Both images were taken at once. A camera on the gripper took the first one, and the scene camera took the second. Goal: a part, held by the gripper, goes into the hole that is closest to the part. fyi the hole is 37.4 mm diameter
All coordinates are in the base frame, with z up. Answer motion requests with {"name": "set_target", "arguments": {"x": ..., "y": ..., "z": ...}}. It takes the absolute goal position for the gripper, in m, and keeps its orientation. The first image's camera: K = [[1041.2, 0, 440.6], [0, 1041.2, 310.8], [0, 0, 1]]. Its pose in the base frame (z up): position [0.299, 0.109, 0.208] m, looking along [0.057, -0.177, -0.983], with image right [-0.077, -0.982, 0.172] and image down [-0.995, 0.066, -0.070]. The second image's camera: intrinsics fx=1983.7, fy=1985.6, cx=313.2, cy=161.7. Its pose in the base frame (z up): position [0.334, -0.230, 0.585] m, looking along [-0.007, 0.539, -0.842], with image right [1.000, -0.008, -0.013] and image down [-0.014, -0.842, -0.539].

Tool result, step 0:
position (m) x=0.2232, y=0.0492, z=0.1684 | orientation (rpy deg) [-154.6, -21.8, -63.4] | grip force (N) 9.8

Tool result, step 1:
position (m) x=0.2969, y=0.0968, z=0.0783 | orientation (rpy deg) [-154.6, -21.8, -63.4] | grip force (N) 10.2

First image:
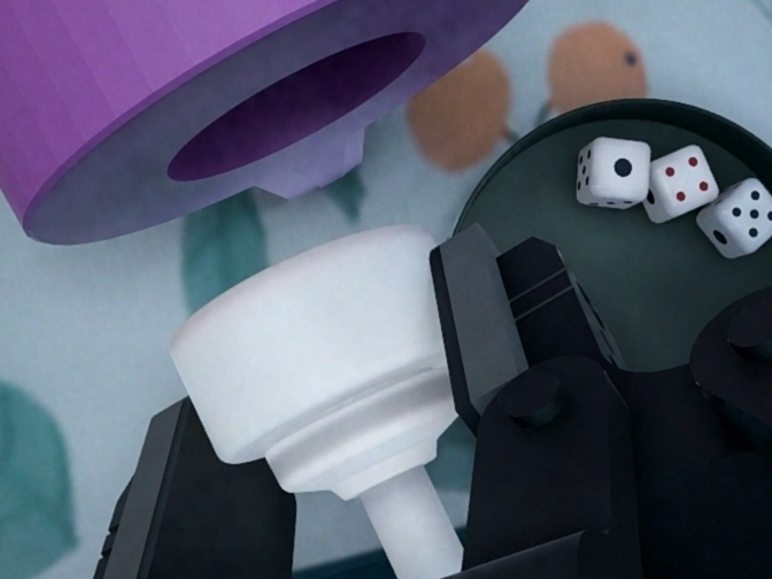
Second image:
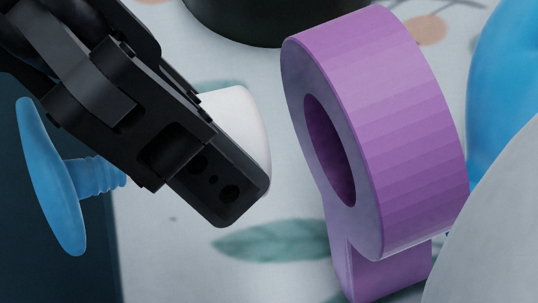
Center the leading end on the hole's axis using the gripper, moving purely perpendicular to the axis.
{"name": "set_target", "arguments": {"x": 0.3016, "y": 0.0866, "z": 0.0748}}
